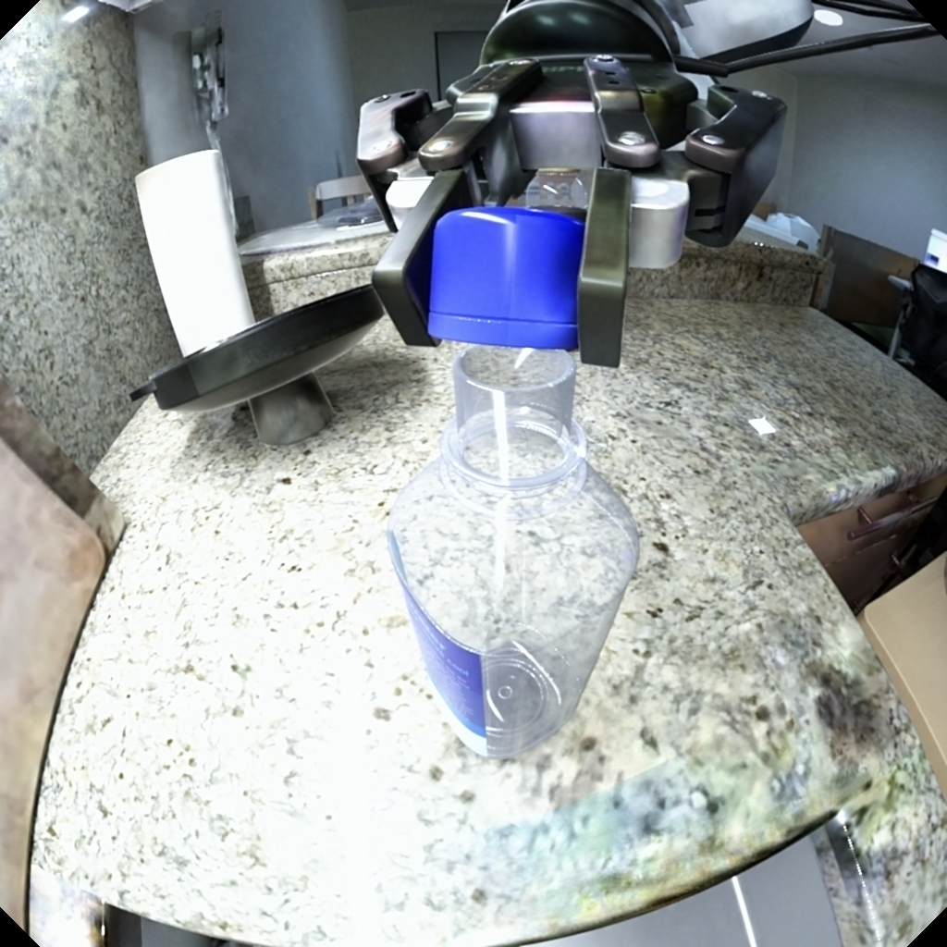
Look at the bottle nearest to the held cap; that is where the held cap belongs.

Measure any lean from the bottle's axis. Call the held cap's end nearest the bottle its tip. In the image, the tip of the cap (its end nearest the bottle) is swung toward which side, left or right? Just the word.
left

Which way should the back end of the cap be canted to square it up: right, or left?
It should be canted left.

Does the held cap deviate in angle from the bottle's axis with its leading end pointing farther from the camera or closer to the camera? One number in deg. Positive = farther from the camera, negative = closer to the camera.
-17

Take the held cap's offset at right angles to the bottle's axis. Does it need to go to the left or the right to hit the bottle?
right
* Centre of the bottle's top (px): [514, 361]
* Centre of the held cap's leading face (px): [508, 337]
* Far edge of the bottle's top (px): [514, 337]
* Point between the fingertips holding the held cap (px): [497, 323]
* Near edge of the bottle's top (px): [514, 392]
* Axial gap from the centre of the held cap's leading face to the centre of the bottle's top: 6.0 mm
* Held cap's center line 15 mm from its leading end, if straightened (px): [507, 262]
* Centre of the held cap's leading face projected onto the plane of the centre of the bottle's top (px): [508, 364]
